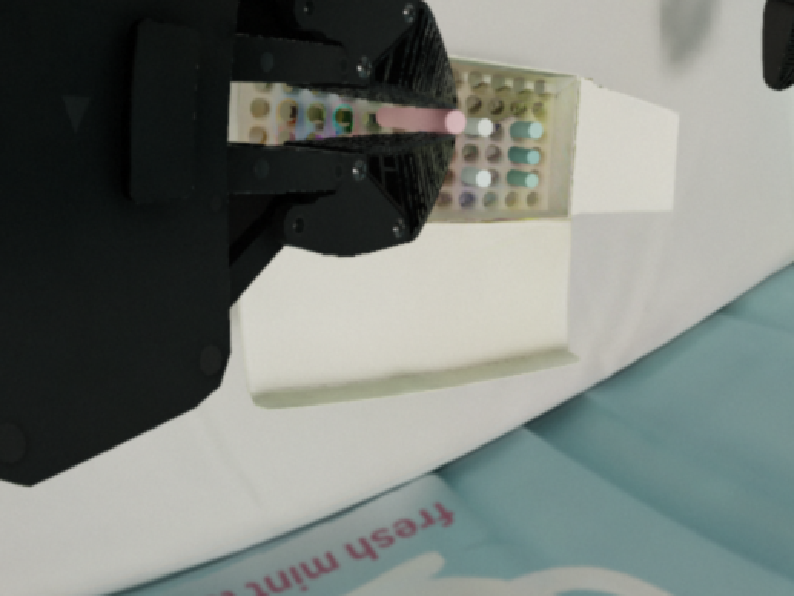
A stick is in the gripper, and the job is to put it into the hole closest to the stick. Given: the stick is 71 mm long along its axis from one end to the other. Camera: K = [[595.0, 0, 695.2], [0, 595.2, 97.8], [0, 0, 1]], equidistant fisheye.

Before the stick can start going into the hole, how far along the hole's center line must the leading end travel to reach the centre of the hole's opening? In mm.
Can't tell exactly from this far: probably 25 to 56 mm. A closer look would help.
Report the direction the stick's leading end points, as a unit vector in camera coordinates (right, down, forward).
[-0.76, 0.00, 0.65]
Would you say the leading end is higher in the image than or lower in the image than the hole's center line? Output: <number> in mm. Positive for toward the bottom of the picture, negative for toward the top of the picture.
-1.8
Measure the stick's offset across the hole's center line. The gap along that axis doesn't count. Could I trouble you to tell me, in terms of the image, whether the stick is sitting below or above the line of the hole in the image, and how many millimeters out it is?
Above, 1.8 mm
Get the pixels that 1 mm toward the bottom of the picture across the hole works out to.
2.1
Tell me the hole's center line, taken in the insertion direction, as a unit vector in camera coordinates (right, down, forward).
[-0.74, 0.00, 0.68]
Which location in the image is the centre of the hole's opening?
[371, 119]
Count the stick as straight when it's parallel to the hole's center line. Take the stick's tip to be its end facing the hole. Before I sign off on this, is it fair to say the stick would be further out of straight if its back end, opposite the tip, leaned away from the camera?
Yes
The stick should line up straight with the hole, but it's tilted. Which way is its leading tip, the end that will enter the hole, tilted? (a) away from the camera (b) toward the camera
b
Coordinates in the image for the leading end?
[384, 116]
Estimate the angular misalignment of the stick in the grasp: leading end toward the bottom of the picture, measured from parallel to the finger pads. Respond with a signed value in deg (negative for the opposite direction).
0
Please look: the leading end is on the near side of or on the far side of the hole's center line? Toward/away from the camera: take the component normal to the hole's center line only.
near side
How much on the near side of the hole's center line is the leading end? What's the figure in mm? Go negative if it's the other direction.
2.5
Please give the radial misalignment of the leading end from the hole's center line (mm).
3.1 mm
